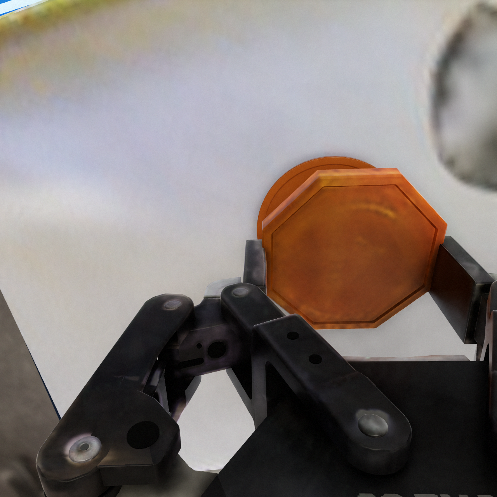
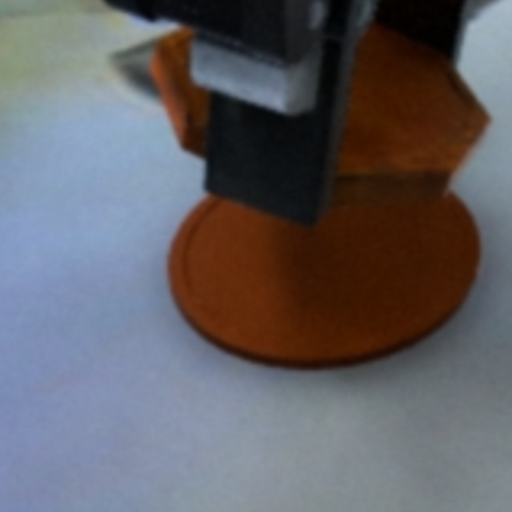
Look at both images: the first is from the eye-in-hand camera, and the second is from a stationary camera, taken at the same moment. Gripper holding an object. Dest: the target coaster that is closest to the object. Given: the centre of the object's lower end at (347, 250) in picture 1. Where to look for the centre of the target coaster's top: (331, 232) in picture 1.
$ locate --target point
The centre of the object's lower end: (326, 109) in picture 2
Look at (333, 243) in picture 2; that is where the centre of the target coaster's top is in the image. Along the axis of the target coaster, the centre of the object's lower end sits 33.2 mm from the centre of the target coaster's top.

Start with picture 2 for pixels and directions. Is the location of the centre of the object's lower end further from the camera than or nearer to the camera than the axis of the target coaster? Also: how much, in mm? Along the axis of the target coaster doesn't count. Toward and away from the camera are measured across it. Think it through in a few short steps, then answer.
Picture 2: leading end at (326, 109), target coaster at (333, 243)
Picture 1: leading end at (347, 250), target coaster at (331, 232)
Let g be the gap along the axis, d the offset away from picture 2's camera, and s the offset to the right in picture 2
s ≈ -1.5 mm
In picture 2 it looks 28.4 mm out along the axis: 0.74 g + 0.68 d = 28.4
In picture 1 it looks 5.0 mm across the axis (right is positive): 0.95 d + 0.32 s = 5.0
Solving: g = 33.1 mm, d = 5.8 mm
So: further, 5.8 mm

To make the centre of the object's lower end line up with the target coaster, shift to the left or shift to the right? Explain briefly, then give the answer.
Leading end at (326, 109), target coaster at (333, 243)
Gap along the axis ≈ 33.2 mm
Pushed straight on, it lands at (326, 226)
Its miss has a component of 7.1 px to the left
Scale that way ≈ 4.65 px/mm
Offset = 7.1 / 4.65 = 1.5 mm
So: right

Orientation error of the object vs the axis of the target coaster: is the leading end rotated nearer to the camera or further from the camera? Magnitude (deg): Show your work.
If it were straight, the object would be seen about 55° from end-on
It's seen about 57° from end-on
Its back end leans 57 - 55 = 2° further from the camera, so its leading end points nearer to the camera
So: nearer, 2 degrees

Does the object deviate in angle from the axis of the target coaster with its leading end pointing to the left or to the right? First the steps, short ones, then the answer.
Leading end at (326, 109)
10 mm back along its center line: (337, 70)
If it were straight, that would be at (326, 69)
The difference has a component of 11.3 px to the right
At about 5.09 px/mm, that's 11.3 / 5.09 = 2.2 mm
Its back end leans asin(2.2 / 10) = 13° that way, so its leading end points to the left
So: left
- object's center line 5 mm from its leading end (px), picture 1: (349, 257)
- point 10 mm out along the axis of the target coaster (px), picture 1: (332, 240)
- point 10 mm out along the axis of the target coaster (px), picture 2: (333, 210)
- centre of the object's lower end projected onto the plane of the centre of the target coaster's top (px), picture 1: (342, 224)
